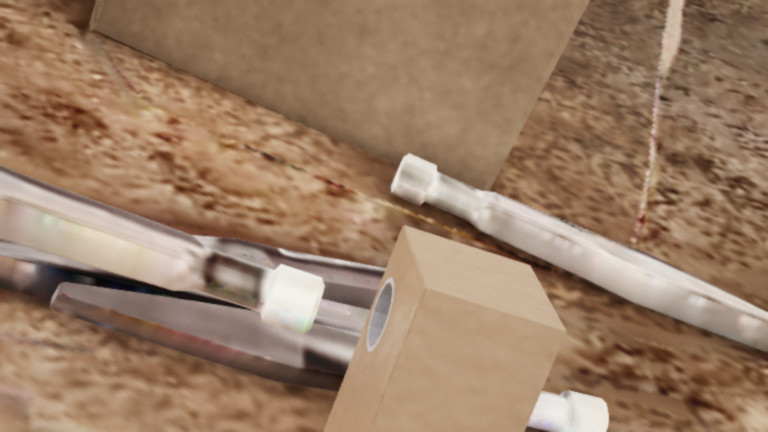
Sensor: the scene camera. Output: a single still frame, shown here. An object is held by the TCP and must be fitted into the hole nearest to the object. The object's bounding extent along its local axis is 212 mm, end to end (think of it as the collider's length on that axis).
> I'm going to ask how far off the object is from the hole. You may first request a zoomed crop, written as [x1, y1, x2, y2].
[120, 72, 480, 432]
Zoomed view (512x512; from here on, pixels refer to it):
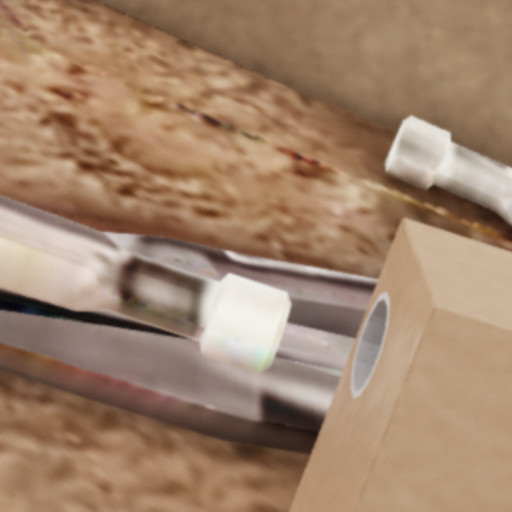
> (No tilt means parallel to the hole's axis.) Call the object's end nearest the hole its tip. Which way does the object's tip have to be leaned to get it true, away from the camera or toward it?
Away
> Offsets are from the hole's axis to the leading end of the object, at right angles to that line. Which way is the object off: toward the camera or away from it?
Away from the camera, 5.2 mm.
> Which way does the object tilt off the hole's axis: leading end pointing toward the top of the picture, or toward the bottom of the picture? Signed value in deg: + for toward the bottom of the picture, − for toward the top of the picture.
1
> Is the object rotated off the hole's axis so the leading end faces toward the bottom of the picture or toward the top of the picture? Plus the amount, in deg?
down, 1 deg
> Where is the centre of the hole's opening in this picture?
(370, 344)
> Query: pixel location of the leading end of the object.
(280, 335)
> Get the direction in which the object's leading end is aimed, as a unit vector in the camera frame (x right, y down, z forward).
[0.95, 0.32, 0.07]
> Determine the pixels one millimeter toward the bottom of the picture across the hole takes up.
4.3
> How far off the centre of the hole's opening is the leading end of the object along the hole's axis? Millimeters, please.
20.0 mm
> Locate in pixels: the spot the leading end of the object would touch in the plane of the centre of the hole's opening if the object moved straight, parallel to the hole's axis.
(360, 359)
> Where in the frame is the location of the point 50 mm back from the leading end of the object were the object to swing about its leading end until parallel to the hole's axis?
(75, 273)
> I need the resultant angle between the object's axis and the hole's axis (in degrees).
8 deg
